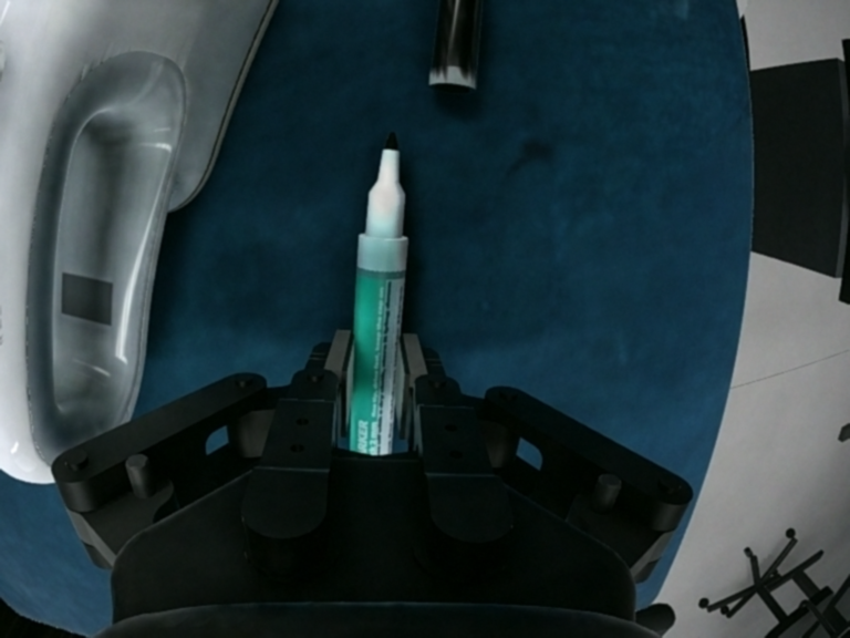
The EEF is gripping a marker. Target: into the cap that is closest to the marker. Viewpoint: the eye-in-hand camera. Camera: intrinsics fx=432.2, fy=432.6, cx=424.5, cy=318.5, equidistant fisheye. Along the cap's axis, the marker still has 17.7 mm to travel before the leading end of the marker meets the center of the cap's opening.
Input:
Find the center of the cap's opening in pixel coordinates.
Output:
[452, 89]
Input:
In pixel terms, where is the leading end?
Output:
[392, 132]
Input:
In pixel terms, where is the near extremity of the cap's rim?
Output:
[453, 85]
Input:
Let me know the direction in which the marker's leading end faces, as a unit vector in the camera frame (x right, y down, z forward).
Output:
[0.09, -0.95, -0.29]
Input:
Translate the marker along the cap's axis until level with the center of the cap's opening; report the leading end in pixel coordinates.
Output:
[398, 80]
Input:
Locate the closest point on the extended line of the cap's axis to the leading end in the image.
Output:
[447, 139]
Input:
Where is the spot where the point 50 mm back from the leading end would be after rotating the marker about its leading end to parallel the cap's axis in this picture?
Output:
[380, 283]
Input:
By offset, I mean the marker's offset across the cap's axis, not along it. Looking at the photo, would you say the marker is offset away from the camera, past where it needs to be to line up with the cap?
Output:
No
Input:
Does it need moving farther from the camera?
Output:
Yes.
